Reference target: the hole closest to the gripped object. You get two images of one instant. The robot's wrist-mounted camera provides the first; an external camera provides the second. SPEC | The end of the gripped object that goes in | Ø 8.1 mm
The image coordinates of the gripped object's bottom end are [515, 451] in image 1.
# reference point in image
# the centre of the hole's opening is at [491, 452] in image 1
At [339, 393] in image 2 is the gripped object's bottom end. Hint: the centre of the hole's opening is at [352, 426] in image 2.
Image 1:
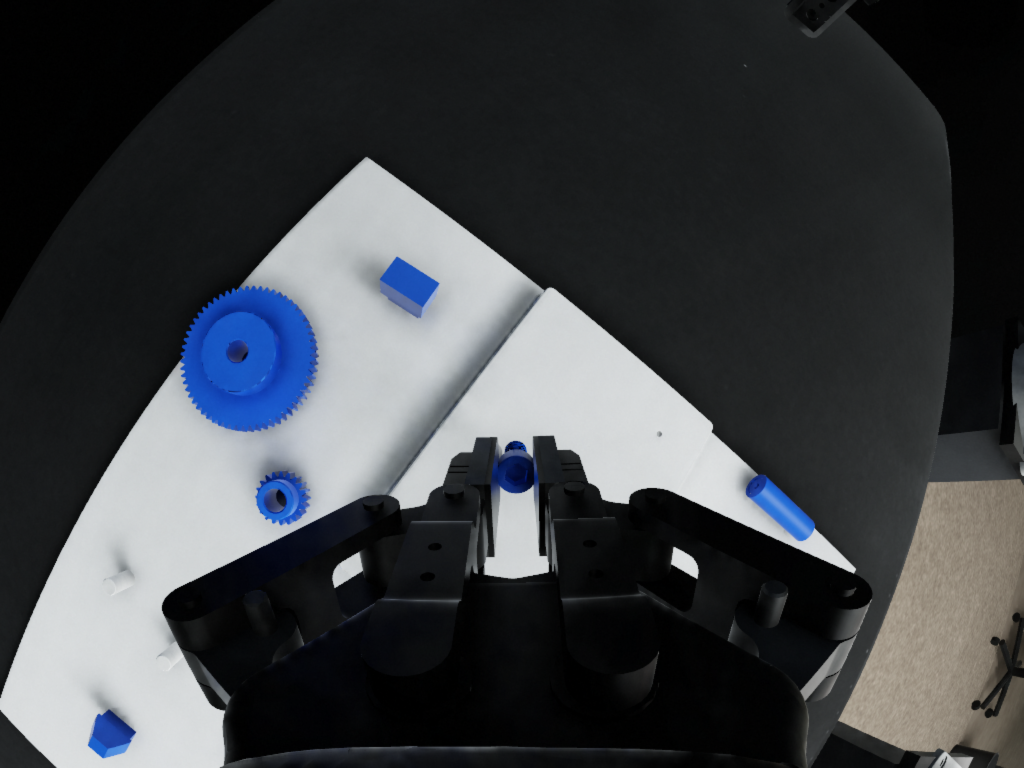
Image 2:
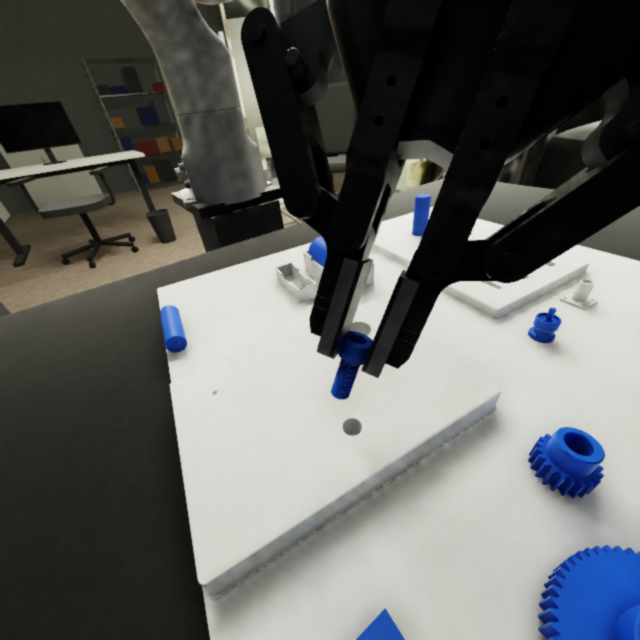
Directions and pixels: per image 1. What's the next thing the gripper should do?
Tilt the gripped object's rear end 13 degrees right and 16 degrees toward the top of the picture, pivoting on its leading end. Shift the gripped object 4.8 mm left. Then push it straight in.
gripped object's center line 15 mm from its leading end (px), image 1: [515, 463]
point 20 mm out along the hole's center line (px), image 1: [501, 452]
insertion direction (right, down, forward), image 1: [-0.23, 0.15, 0.96]
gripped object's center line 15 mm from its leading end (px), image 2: [349, 365]
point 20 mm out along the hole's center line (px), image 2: [350, 399]
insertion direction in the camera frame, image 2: [0.10, 0.80, 0.59]
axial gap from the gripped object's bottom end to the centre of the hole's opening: 22.2 mm
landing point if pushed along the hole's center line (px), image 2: [342, 424]
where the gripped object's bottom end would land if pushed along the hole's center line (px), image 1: [502, 451]
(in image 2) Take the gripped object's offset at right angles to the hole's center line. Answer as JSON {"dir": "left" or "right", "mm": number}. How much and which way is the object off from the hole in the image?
{"dir": "left", "mm": 4.6}
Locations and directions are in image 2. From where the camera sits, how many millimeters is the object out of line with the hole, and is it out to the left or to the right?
4.6 mm, to the left
